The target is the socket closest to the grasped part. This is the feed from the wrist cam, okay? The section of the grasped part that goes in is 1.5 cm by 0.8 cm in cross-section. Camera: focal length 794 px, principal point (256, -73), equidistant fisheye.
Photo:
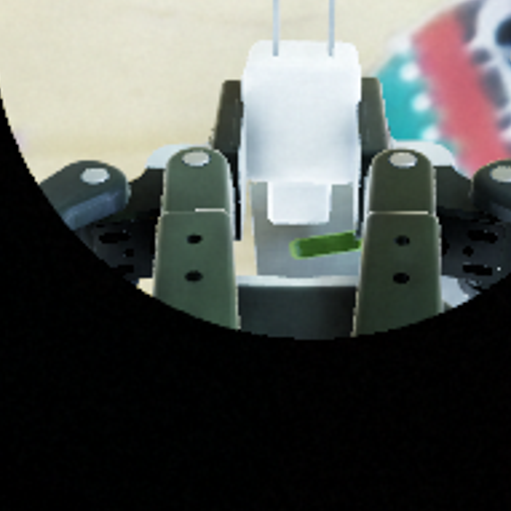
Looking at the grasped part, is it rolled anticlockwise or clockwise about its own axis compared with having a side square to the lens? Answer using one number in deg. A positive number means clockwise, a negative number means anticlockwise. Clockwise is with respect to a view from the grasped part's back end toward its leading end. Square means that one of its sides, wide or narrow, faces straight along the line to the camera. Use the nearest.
+1
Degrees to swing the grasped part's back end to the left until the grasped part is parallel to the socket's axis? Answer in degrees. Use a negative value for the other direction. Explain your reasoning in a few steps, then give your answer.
Leading end at (298, 218)
50 mm back along its center line: (303, 23)
If it were straight, that would be at (274, 25)
The difference has a component of 29.6 px to the right
At about 4.37 px/mm, that's 29.6 / 4.37 = 6.8 mm
Its back end leans asin(6.8 / 50) = 8° that way, so its leading end points to the left
So: +8
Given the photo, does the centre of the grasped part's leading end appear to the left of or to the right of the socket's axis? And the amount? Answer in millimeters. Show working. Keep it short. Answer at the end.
Leading end at (298, 218), socket at (327, 244)
Gap along the axis ≈ 4.7 mm
Pushed straight in, it lands at (300, 235)
Its miss has a component of 26.3 px to the left
Scale that way ≈ 4.09 px/mm
Offset = 26.3 / 4.09 = 6.4 mm
So: 6.4 mm left
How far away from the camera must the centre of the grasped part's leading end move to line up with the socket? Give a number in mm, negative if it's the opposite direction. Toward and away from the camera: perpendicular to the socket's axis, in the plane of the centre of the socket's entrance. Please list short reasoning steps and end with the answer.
Leading end at (298, 218), socket at (327, 244)
Gap along the axis ≈ 4.7 mm
Pushed straight in, it lands at (300, 235)
Its miss has a component of 12.9 px further from the camera
Scale that way ≈ 1.93 px/mm
Offset = 12.9 / 1.93 = 6.7 mm
So: -6.7
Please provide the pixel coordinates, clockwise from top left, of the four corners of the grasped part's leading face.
(269, 210), (328, 212), (328, 226), (267, 224)
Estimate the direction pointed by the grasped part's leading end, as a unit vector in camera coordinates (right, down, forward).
[-0.01, 0.99, 0.12]
